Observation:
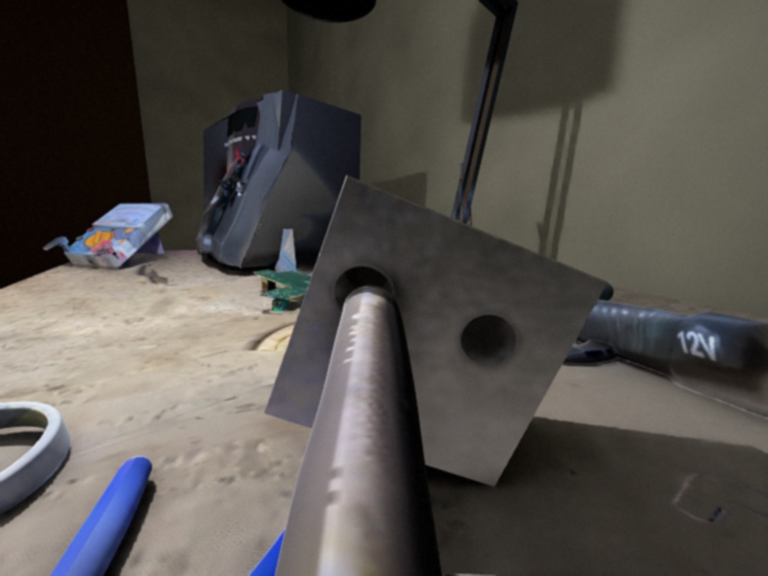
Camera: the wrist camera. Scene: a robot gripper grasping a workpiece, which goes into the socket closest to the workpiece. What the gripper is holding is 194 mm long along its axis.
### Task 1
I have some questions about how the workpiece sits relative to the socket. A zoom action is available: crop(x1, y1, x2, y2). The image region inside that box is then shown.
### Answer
crop(200, 230, 470, 500)
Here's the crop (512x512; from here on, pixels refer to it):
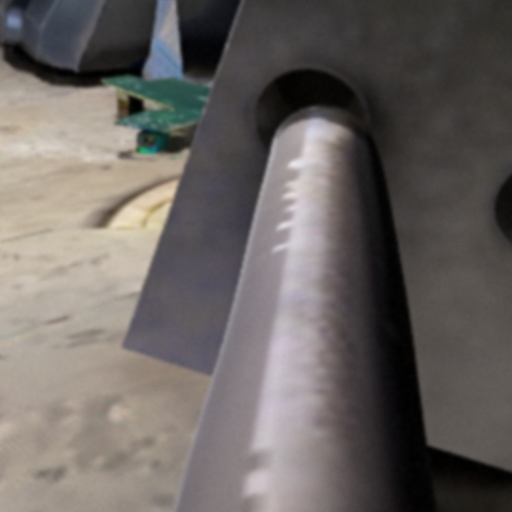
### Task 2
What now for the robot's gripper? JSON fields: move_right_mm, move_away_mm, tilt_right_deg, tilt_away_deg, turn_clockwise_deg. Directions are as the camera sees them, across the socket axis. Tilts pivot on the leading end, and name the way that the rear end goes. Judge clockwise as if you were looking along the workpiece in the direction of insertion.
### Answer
{"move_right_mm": -3.1, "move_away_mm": -5.1, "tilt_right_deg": -1, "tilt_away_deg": -4, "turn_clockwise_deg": 0}
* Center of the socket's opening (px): (309, 122)
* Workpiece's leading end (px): (324, 153)
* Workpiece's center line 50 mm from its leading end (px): (323, 338)
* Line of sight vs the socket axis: 15°
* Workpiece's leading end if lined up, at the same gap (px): (309, 123)
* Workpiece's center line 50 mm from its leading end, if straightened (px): (317, 309)
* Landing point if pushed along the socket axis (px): (325, 151)
